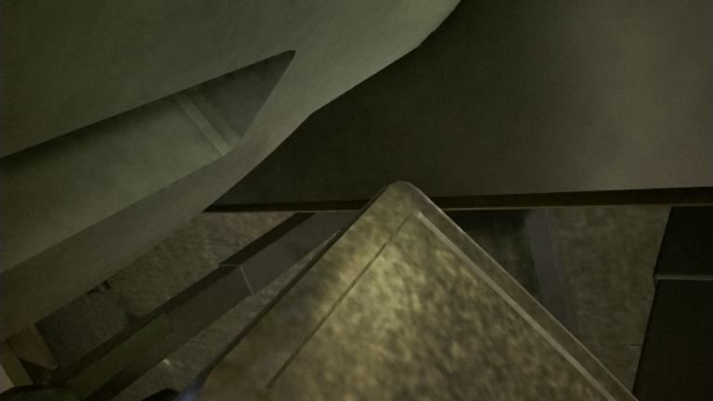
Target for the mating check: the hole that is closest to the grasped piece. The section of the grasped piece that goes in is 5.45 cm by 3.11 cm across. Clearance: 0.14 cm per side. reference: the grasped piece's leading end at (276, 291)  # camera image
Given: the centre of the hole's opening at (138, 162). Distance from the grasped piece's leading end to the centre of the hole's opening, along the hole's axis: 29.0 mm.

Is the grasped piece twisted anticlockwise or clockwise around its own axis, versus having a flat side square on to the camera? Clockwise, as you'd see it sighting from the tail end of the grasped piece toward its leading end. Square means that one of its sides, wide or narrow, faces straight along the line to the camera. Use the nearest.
clockwise
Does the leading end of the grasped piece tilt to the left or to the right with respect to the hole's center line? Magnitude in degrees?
left, 4.2°
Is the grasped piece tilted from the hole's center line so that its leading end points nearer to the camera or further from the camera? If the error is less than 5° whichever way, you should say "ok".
ok
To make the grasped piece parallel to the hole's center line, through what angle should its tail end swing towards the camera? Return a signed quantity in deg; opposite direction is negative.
-2.0
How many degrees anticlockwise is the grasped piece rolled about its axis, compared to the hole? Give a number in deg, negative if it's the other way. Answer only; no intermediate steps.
-2.1
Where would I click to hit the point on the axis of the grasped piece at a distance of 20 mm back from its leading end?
(367, 384)
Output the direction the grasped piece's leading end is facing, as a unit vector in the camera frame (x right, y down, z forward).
[-0.70, -0.71, 0.04]
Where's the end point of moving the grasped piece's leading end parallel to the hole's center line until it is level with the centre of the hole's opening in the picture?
(157, 149)
